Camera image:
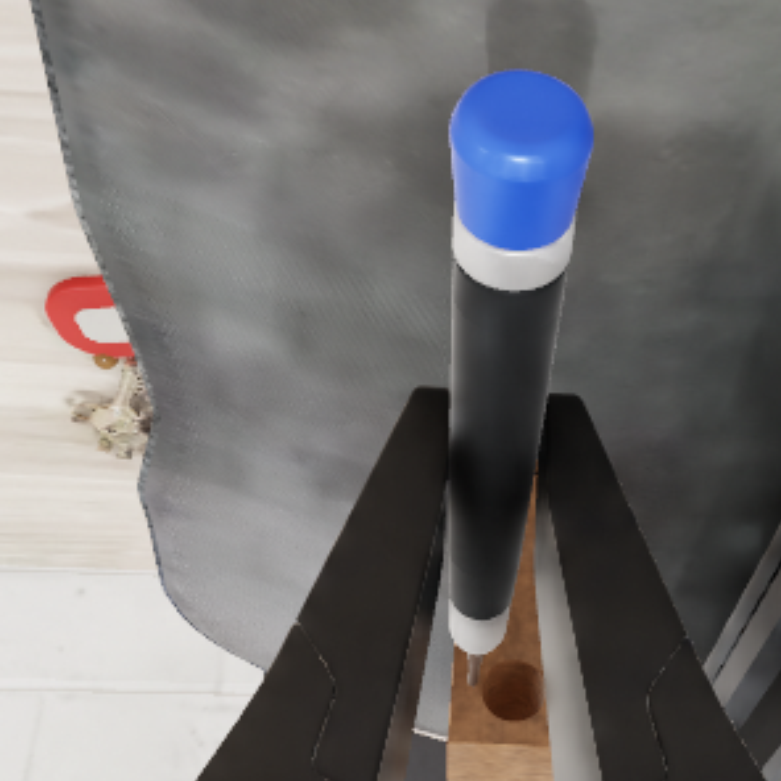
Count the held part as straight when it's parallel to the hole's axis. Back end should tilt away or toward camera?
toward
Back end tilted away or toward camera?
away
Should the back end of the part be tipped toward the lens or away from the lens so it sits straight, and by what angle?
Toward the lens, 5°
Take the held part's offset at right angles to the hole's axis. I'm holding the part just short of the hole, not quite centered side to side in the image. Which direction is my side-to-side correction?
Rightward.
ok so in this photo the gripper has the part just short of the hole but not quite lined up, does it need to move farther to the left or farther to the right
farther to the right
